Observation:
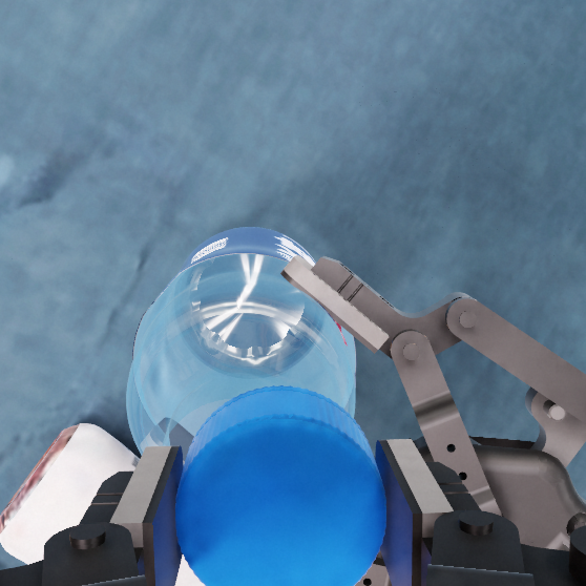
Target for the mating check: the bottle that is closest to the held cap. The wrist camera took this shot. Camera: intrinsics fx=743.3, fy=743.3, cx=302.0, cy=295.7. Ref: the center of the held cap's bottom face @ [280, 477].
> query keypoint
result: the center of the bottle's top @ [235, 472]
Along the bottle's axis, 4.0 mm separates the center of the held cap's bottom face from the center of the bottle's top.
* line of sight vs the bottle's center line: 25 deg
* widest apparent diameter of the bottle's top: 155 px
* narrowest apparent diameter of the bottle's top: 143 px
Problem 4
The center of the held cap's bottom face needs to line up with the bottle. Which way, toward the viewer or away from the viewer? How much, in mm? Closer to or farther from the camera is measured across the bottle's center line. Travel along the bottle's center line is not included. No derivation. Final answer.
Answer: away, 0.8 mm
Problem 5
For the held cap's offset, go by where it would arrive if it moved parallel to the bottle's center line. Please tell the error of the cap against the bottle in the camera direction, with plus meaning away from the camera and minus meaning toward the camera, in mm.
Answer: -0.8 mm
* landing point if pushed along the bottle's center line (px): [279, 469]
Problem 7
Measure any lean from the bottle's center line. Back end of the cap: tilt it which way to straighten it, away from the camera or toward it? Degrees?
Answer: Away from the camera, 3°
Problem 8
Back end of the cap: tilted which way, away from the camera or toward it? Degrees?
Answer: Toward the camera, 3°
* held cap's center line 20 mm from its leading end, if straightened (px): [282, 524]
